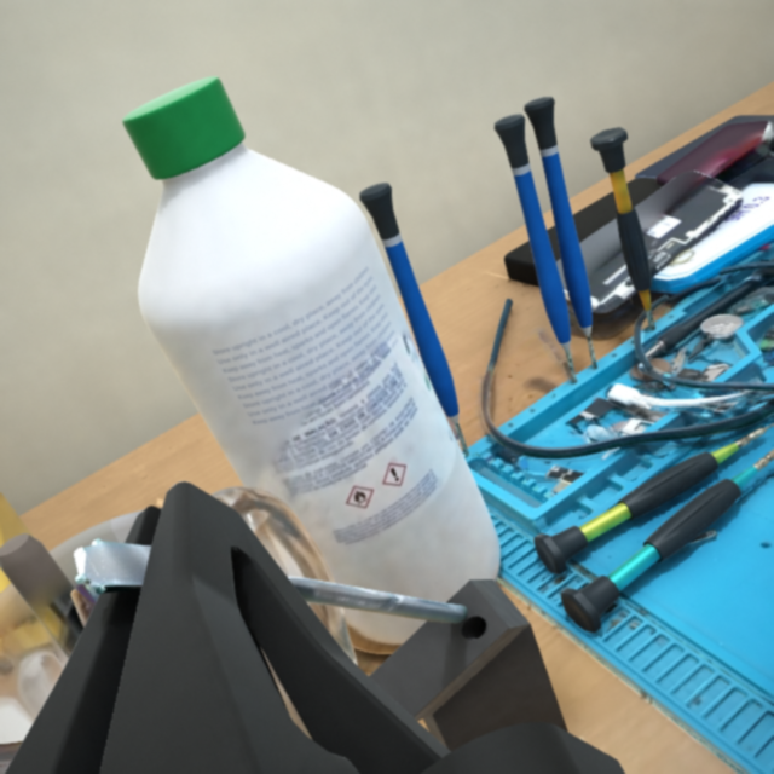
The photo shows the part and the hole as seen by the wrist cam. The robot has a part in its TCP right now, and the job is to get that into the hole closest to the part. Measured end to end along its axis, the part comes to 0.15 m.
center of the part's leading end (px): (460, 614)
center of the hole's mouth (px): (473, 628)
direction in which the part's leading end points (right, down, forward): [0.40, 0.31, 0.86]
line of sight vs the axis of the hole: 19°
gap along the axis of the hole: 0.0004 m
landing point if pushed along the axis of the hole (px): (461, 614)
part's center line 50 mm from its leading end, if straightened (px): (389, 624)
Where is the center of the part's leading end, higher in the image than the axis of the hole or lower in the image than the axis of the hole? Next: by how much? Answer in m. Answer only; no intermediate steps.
higher, 0.0042 m
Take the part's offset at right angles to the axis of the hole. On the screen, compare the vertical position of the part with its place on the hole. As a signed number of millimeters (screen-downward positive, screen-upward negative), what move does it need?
+4.2 mm
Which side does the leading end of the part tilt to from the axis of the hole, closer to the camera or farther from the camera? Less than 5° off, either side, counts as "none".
none
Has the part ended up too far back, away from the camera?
Yes
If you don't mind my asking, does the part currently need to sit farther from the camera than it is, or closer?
closer
